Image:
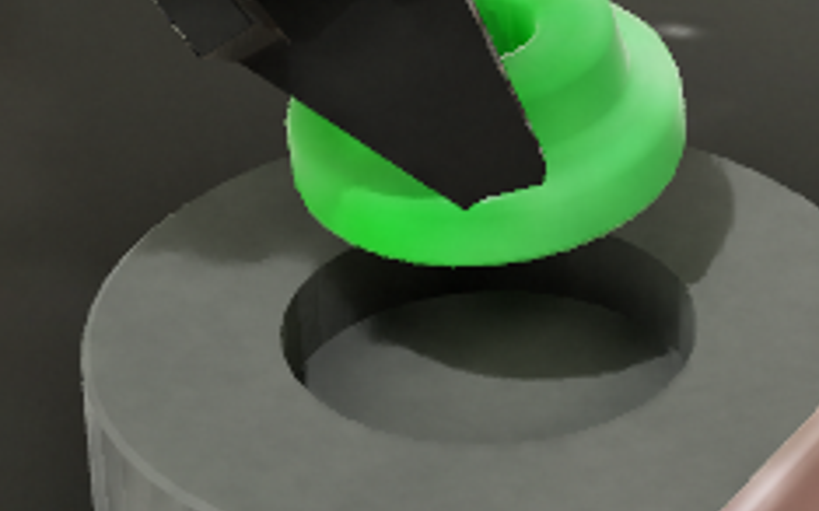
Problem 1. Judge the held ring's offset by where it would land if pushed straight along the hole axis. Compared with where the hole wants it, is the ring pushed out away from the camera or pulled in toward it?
Pushed out
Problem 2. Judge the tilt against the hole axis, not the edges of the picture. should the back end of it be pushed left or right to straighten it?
right
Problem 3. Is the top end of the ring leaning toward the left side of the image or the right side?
Left side
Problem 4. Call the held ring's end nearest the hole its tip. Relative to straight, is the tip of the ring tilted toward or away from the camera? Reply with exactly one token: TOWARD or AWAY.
AWAY
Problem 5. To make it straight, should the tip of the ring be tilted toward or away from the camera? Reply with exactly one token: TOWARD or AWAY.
TOWARD
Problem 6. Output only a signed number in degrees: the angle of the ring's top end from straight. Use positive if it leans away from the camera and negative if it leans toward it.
-3
